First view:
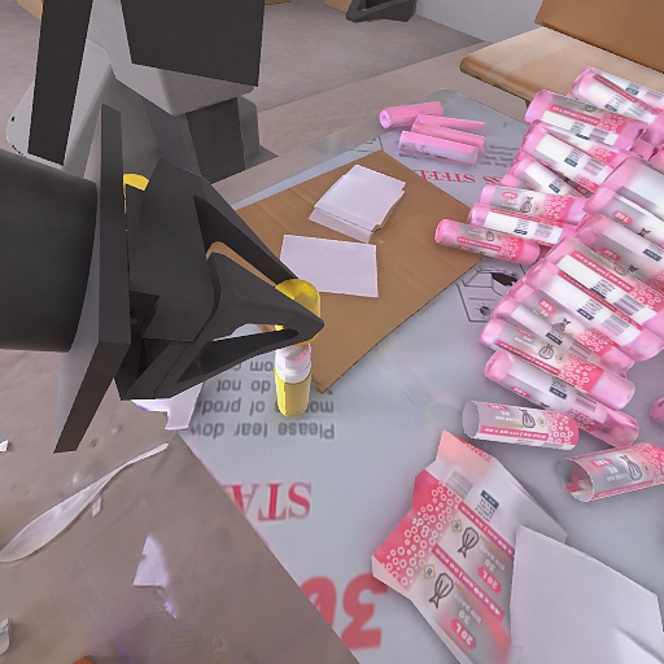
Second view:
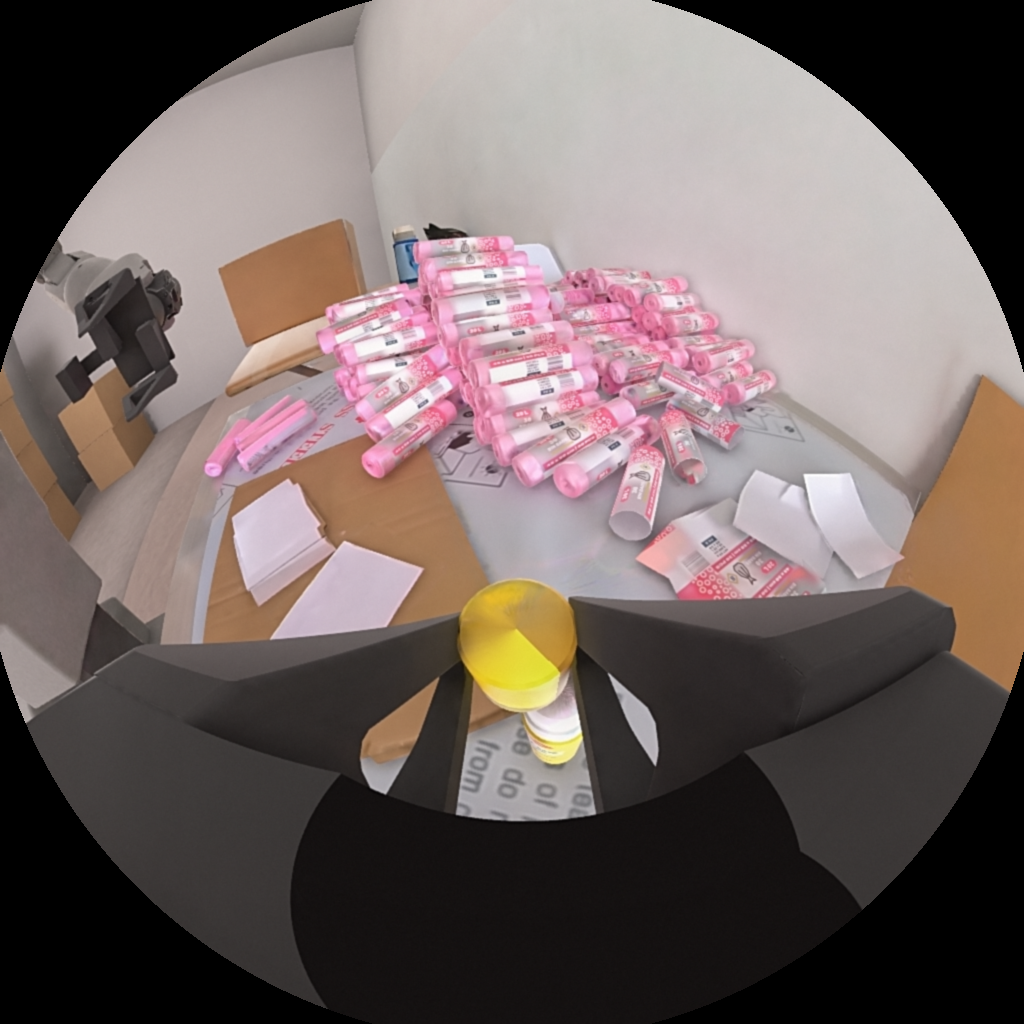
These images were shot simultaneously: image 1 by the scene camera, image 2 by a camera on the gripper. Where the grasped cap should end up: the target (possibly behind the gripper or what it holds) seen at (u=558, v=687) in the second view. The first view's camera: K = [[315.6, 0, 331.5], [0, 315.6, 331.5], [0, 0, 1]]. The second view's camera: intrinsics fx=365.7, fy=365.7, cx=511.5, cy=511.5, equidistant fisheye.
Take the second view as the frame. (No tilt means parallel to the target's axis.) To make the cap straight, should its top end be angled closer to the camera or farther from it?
It should be angled farther from the camera.

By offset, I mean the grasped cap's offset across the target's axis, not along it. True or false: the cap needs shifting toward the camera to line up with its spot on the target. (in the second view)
True

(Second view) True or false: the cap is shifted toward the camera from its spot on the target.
False
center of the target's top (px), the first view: (293, 345)
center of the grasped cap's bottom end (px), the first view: (298, 326)
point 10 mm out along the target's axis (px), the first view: (293, 336)
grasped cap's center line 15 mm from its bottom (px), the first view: (296, 312)
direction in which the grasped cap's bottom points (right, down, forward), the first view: [-0.03, 0.50, 0.87]
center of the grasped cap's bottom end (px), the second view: (522, 667)
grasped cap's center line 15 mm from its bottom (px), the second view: (519, 650)
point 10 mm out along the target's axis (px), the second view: (558, 676)
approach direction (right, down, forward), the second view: [0.10, 0.71, 0.70]
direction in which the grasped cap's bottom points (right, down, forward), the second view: [0.07, 0.65, 0.76]
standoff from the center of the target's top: 4 mm
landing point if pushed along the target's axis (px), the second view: (523, 672)
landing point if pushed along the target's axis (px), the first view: (297, 330)
